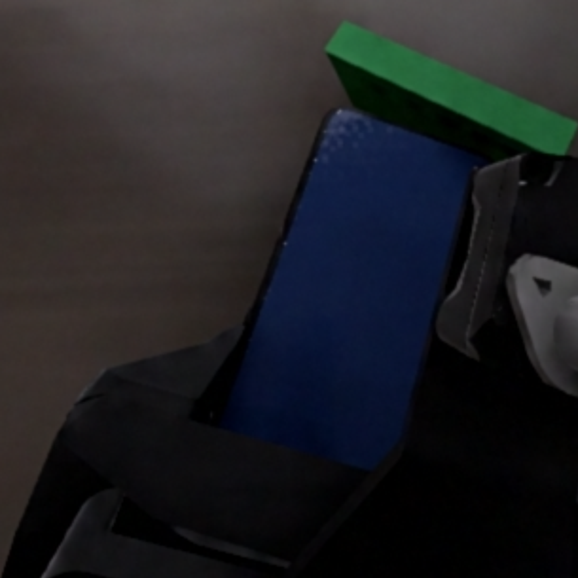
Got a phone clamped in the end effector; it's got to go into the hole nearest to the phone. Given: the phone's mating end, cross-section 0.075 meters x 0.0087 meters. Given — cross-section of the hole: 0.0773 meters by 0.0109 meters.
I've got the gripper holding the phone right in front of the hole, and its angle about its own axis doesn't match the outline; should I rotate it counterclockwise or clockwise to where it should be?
Rotate it 20.2° counterclockwise.
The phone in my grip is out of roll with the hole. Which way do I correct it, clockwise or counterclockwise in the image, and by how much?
Counterclockwise, by 20.2°.
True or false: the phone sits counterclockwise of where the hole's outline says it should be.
False.
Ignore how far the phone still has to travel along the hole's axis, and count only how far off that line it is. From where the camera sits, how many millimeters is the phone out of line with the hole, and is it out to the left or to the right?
4.4 mm, to the left
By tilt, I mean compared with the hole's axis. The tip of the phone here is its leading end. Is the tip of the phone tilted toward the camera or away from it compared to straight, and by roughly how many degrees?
Away from the camera, 9.8°
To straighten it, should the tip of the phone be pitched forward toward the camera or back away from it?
The tip should be pitched forward toward the camera.
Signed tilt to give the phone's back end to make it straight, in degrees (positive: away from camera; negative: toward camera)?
+9.8°
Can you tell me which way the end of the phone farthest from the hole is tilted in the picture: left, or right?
Right
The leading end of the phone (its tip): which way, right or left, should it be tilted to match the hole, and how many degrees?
Right, 13.4°
